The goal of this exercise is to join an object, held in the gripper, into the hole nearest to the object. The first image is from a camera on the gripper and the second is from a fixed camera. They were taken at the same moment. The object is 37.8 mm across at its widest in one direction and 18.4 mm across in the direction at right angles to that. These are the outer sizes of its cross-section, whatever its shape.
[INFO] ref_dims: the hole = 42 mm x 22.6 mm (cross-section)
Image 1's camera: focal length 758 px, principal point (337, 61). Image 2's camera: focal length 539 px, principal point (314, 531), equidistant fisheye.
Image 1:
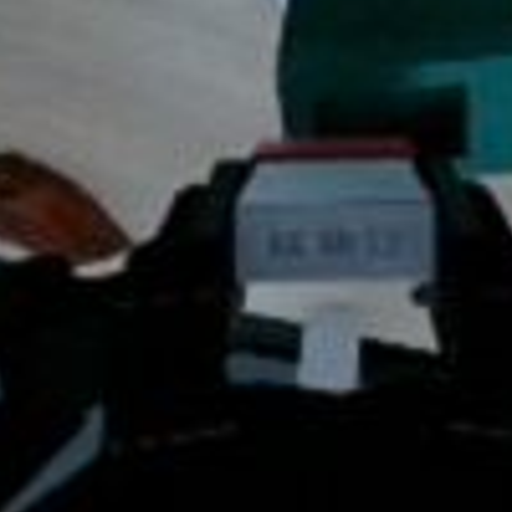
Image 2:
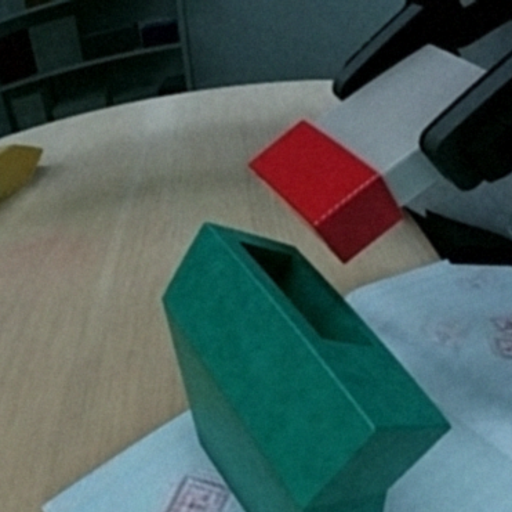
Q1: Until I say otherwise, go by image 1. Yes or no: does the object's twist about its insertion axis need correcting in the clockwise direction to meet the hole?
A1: No
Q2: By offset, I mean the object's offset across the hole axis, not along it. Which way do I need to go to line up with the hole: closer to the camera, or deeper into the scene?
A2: Closer to the camera.
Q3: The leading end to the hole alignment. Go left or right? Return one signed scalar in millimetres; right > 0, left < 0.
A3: 16.6
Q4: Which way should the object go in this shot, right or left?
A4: It should go right.
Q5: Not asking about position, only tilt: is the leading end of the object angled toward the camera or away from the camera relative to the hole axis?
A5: Away
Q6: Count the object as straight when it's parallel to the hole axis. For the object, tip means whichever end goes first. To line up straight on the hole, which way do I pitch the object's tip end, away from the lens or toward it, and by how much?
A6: Toward the lens, 21°
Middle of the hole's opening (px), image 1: (391, 128)
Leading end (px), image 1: (333, 175)
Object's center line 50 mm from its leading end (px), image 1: (334, 222)
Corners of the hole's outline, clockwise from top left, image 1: (309, 98), (467, 83), (469, 157), (318, 171)
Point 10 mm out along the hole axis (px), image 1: (394, 146)
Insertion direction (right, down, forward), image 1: [-0.03, -0.38, 0.92]
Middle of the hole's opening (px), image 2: (305, 291)
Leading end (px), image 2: (293, 211)
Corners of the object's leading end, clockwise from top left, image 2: (245, 163), (313, 227), (345, 266), (278, 199)
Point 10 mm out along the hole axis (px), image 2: (327, 262)
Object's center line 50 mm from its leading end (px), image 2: (435, 105)
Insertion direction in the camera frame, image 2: [-0.56, 0.57, 0.61]
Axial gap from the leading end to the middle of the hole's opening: 14.8 mm
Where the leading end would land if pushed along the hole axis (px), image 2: (264, 254)
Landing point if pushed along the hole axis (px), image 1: (332, 147)
